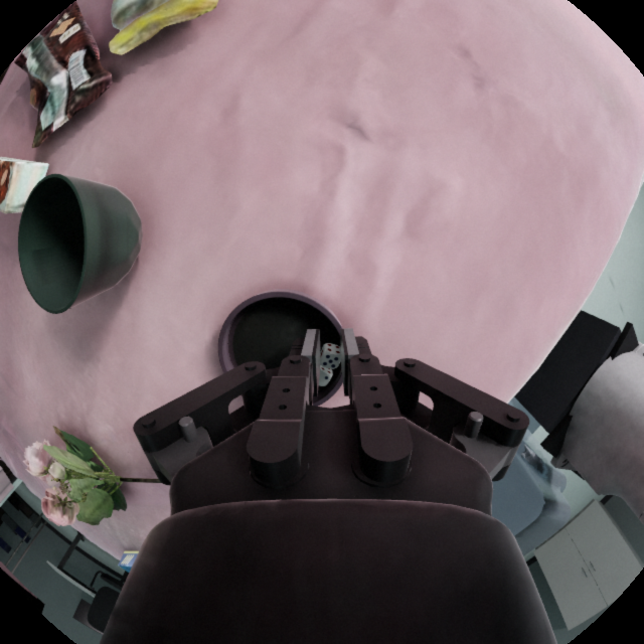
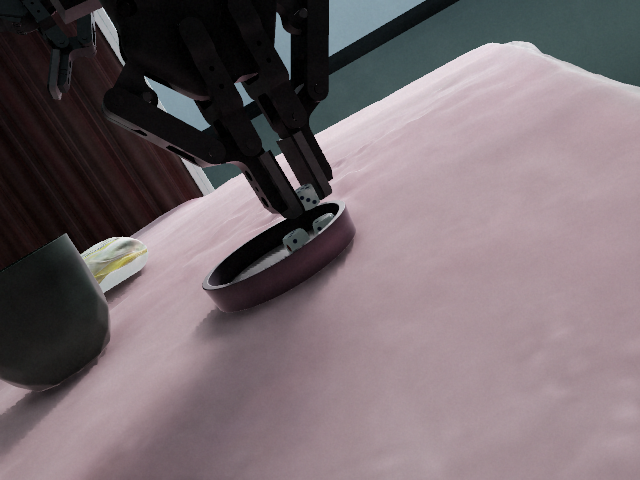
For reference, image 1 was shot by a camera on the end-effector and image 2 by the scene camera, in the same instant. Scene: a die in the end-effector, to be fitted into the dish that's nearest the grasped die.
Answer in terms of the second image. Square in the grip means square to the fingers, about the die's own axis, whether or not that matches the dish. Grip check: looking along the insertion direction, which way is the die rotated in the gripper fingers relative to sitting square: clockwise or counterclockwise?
Clockwise
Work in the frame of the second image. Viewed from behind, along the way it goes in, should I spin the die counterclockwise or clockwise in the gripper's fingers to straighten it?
counterclockwise
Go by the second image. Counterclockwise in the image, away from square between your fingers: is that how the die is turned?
No
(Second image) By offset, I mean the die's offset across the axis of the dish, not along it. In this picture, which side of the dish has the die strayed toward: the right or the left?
It has strayed toward the right.
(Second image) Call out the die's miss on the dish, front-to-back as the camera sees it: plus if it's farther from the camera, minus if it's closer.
+15 mm
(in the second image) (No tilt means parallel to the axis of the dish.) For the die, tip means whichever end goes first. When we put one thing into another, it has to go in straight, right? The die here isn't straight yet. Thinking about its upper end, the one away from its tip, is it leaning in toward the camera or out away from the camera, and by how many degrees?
In toward the camera, 8 degrees.
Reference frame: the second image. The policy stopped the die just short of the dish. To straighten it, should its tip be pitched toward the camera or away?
Its tip should be pitched toward the camera.
